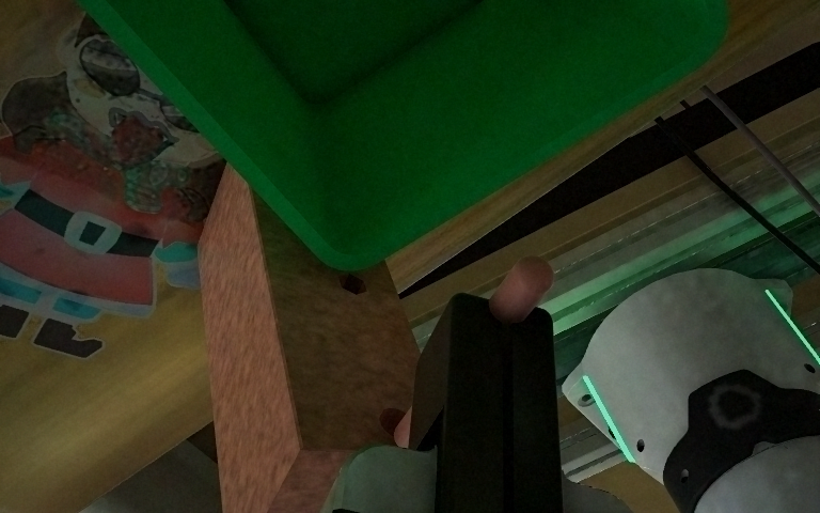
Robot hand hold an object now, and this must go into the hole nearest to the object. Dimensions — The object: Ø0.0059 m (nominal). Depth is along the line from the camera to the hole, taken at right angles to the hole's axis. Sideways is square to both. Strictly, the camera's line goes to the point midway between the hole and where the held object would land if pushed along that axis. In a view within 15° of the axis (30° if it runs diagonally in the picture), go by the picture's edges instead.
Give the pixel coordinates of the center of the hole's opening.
(397, 423)
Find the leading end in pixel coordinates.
(405, 439)
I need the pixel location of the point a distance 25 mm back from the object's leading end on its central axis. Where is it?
(444, 389)
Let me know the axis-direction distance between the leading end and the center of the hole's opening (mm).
2
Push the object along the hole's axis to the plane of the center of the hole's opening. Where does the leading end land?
(402, 444)
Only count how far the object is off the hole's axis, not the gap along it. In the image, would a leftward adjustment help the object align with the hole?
Yes
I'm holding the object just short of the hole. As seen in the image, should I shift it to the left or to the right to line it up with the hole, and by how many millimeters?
To the left, 3 mm
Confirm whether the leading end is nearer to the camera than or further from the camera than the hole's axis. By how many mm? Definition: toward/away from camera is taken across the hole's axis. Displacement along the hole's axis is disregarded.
4 mm nearer
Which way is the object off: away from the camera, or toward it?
toward
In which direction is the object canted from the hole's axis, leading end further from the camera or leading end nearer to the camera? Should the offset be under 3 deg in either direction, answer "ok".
Further
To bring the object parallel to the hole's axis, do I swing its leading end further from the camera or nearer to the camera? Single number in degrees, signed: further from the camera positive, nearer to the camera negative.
-22
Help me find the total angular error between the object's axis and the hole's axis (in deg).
22
